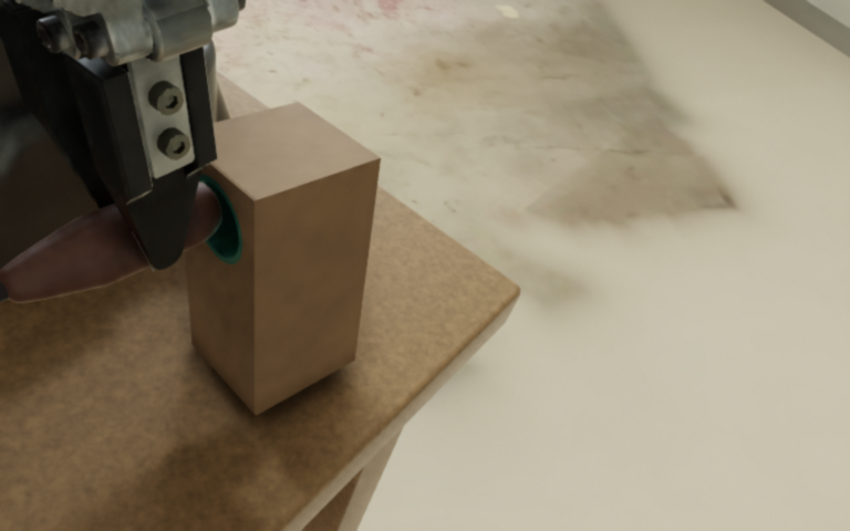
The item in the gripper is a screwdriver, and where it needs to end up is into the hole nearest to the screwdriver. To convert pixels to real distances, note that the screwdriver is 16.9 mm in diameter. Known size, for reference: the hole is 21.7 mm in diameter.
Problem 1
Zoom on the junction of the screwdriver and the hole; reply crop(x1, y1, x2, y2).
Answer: crop(0, 20, 330, 350)
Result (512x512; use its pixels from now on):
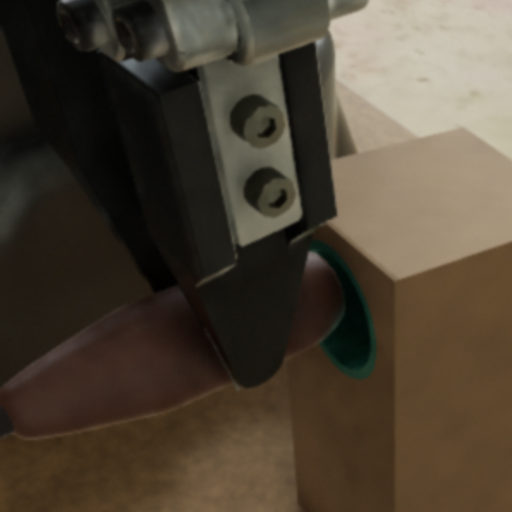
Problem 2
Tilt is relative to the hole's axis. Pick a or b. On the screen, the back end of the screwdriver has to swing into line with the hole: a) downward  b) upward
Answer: b
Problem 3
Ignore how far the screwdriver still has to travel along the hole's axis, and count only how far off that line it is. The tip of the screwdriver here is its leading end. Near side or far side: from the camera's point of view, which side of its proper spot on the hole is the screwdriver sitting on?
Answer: Near side
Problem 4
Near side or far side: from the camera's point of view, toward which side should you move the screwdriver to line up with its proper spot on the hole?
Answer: Far side
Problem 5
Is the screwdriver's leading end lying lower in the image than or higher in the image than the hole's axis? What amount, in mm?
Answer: 4.6 mm higher
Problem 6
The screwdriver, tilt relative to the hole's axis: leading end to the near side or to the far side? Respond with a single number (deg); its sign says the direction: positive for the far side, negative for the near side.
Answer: 3
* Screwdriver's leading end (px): (326, 284)
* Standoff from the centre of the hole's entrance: 1.5 mm
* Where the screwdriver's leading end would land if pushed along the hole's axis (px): (334, 282)
